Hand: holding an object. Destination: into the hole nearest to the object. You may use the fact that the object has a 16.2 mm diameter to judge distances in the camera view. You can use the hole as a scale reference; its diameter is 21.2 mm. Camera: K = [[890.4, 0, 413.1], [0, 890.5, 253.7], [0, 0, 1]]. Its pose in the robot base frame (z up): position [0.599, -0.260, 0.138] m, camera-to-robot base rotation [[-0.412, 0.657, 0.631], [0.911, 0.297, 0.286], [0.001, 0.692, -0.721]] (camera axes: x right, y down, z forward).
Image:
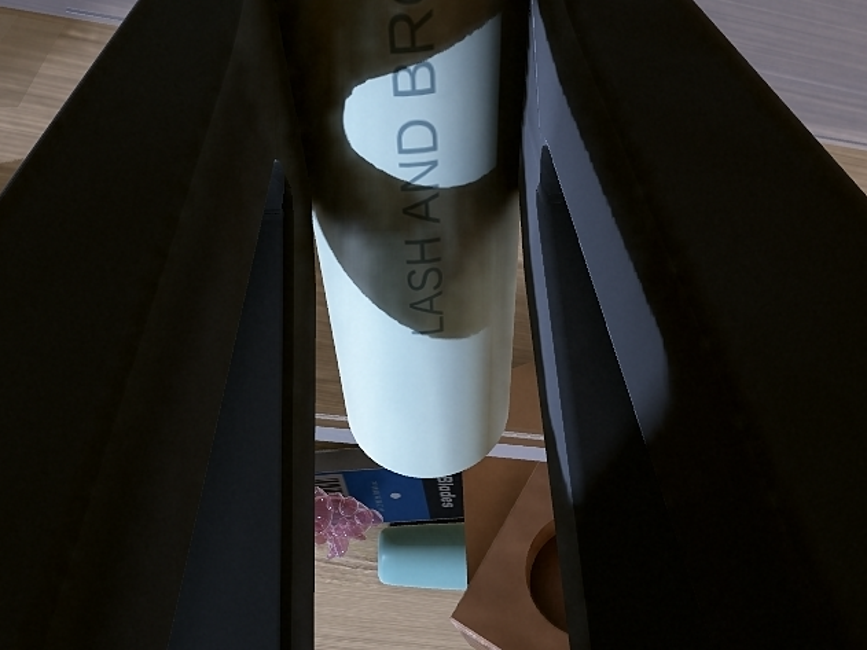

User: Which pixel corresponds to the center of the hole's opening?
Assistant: (587, 572)

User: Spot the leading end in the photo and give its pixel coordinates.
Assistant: (427, 406)

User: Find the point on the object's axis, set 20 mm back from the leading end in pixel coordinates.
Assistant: (420, 283)

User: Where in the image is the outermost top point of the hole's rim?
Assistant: (581, 510)

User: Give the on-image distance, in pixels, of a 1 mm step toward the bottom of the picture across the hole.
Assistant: 6.0

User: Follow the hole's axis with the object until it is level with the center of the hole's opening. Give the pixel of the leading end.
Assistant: (504, 581)

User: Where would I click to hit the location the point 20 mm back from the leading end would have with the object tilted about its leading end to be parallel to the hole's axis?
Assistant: (386, 312)

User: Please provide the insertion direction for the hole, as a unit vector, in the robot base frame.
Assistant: [0.80, 0.56, -0.23]

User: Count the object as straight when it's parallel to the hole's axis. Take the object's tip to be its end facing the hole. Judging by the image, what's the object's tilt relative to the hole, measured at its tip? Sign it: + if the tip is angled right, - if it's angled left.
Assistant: -8°

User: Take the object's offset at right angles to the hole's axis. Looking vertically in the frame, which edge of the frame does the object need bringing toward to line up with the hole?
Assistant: The top edge

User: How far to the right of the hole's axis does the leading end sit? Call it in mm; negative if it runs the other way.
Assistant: -14.4

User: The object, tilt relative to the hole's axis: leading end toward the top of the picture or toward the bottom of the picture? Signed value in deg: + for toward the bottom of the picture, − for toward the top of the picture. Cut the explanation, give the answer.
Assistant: 8
